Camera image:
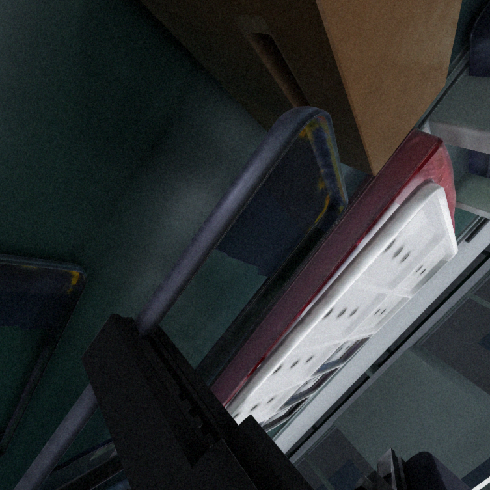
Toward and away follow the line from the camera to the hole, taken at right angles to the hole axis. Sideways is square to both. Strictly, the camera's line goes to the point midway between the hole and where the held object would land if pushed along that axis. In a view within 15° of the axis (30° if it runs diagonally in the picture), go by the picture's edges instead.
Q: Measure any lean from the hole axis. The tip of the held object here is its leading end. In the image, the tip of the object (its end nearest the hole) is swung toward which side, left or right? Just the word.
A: right
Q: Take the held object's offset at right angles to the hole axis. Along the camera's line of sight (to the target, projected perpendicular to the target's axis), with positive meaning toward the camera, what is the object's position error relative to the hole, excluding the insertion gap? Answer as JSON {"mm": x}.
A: {"mm": 3.2}
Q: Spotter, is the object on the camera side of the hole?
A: Yes
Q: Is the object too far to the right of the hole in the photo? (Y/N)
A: Y
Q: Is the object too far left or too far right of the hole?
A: right
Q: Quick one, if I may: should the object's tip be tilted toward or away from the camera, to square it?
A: Toward
